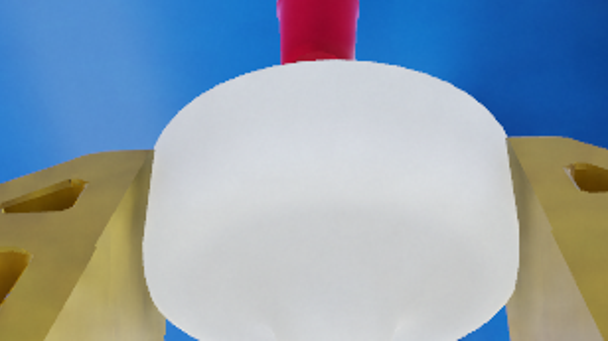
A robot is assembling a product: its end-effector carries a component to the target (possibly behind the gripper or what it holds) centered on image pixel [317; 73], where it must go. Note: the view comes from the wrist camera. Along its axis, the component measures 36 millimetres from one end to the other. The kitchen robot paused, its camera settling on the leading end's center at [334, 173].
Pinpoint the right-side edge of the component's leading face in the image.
[512, 172]

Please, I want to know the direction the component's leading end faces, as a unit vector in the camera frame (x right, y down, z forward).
[-0.05, -0.73, 0.68]

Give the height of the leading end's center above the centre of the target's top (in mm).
12.6 mm

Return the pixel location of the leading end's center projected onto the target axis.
[316, 170]

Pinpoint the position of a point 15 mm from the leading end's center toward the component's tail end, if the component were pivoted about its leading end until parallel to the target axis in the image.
[334, 314]

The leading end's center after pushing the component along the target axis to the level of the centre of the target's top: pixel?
[333, 76]

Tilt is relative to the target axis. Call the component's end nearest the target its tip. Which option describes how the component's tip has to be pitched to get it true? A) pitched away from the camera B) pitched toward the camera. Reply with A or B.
A

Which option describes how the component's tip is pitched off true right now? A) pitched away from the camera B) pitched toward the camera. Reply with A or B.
B
